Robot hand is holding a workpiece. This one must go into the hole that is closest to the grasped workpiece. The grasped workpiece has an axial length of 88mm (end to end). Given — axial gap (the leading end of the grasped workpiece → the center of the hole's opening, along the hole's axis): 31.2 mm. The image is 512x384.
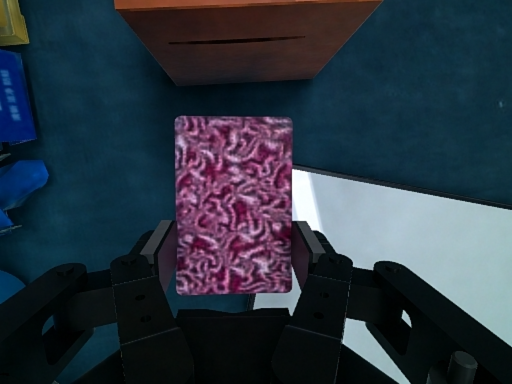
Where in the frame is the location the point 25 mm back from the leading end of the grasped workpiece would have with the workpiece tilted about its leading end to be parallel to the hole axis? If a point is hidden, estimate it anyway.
(237, 167)

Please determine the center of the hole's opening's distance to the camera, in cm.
15.4 cm

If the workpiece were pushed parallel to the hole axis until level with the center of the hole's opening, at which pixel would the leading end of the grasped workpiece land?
(229, 50)

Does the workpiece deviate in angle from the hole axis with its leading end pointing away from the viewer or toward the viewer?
away

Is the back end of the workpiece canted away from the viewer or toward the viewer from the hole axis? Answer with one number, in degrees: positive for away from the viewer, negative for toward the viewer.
-3.9

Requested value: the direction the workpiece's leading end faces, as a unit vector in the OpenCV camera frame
[0.00, -1.00, -0.03]

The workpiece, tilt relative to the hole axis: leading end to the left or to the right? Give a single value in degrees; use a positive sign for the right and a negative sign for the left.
3.9

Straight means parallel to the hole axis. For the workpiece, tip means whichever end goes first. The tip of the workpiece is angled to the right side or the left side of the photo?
It is angled to the right side.

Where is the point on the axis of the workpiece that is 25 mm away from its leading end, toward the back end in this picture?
(234, 167)

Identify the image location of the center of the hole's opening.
(237, 41)

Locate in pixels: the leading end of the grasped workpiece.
(234, 116)

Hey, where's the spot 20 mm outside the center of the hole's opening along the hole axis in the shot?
(240, 87)

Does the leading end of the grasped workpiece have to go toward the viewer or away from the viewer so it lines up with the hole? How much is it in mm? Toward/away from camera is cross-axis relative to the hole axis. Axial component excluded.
10.4 mm toward

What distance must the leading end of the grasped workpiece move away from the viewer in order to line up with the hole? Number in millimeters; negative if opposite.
-10.4
